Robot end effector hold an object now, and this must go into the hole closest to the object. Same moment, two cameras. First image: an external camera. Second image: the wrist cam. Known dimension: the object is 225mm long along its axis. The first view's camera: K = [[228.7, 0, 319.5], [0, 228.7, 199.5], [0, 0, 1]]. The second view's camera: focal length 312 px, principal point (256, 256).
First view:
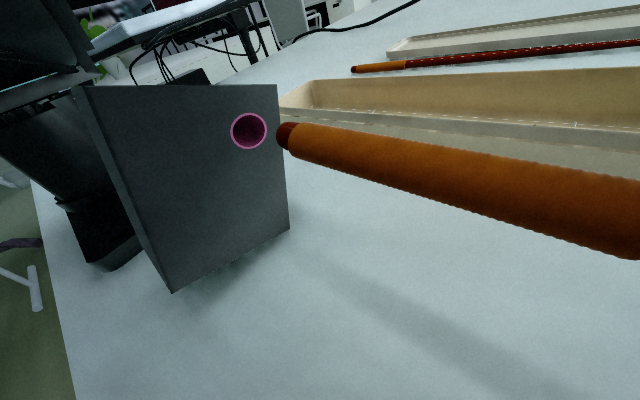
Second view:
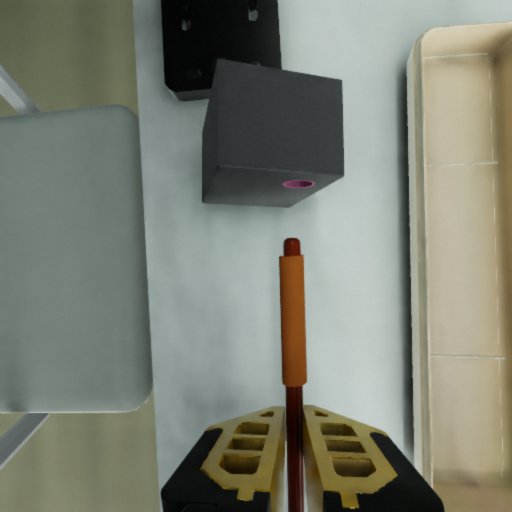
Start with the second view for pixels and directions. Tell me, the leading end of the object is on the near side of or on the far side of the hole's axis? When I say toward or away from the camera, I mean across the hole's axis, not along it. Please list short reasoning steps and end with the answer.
The second view: leading end at (291, 237), hole at (298, 184)
The first view: leading end at (282, 134), hole at (249, 131)
Let g be the gap along the axis, d the offset away from the second view's camera, and s the offset to the right in the second view
s ≈ -3.2 mm
In the second view it looks 21.5 mm out along the axis: 0.96 g + 0.28 d = 21.5
In the first view it looks -0.8 mm across the axis (down is positive): 0.77 d - 0.64 s = -0.8
Solving: g = 23.5 mm, d = -3.7 mm
Final answer: near side
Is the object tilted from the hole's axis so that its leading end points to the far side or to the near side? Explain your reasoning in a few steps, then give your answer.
Leading end at (291, 237)
50 mm back along its center line: (293, 358)
If it were straight, that would be at (293, 360)
The difference has a component of 1.9 px to the far side
At about 0.67 px/mm, that's 1.9 / 0.67 = 2.8 mm
Its rear end leans asin(2.8 / 50) = 3° that way, so its leading end points to the near side
Final answer: near side
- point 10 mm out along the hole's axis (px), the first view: (267, 134)
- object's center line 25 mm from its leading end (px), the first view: (366, 155)
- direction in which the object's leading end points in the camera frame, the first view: [-0.75, -0.33, 0.57]
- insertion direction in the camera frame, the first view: [-0.73, -0.29, 0.61]
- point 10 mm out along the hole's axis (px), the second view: (298, 207)
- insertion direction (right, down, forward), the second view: [-0.01, -1.00, 0.06]
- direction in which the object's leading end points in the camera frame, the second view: [-0.02, -1.00, 0.00]
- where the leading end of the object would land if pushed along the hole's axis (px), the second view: (290, 182)
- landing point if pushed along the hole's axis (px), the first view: (236, 126)
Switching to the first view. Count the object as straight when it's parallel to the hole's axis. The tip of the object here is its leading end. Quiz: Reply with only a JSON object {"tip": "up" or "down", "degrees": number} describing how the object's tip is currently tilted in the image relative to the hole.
{"tip": "up", "degrees": 2}
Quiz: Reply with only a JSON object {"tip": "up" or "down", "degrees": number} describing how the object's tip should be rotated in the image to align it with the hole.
{"tip": "down", "degrees": 2}
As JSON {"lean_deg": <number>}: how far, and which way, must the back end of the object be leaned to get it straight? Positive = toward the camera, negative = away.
{"lean_deg": 2}
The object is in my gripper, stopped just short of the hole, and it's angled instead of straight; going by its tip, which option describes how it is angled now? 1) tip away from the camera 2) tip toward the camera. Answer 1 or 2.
2
